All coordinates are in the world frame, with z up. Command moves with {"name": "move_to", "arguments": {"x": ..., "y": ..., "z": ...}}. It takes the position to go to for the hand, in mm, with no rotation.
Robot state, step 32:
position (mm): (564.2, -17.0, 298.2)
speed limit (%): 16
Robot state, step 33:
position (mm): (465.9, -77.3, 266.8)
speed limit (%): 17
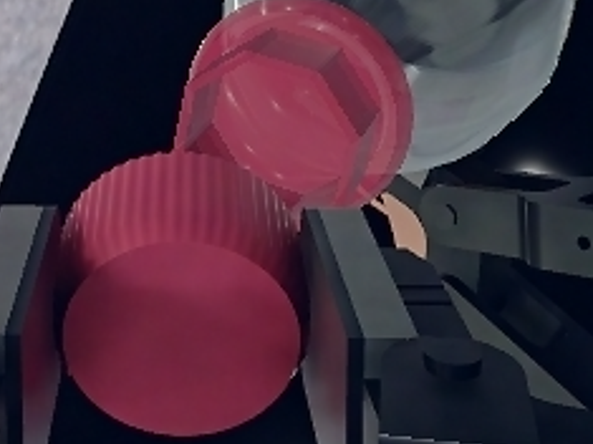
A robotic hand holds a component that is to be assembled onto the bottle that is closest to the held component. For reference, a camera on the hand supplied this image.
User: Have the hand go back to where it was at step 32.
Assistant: {"name": "move_to", "arguments": {"x": 564.2, "y": -17.0, "z": 298.2}}
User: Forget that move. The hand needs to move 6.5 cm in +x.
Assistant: {"name": "move_to", "arguments": {"x": 530.9, "y": -77.3, "z": 266.8}}
